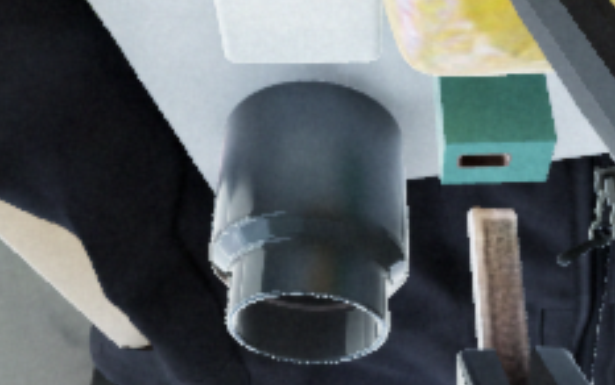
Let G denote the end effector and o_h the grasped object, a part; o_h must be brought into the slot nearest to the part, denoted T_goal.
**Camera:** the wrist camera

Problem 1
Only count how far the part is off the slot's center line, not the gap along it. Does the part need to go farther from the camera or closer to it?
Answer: Farther from the camera, by 1.9 mm.

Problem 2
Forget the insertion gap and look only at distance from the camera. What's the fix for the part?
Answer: Move it away from the camera.

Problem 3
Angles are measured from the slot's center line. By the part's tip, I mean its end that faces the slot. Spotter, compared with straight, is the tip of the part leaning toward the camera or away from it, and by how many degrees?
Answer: Toward the camera, 9°
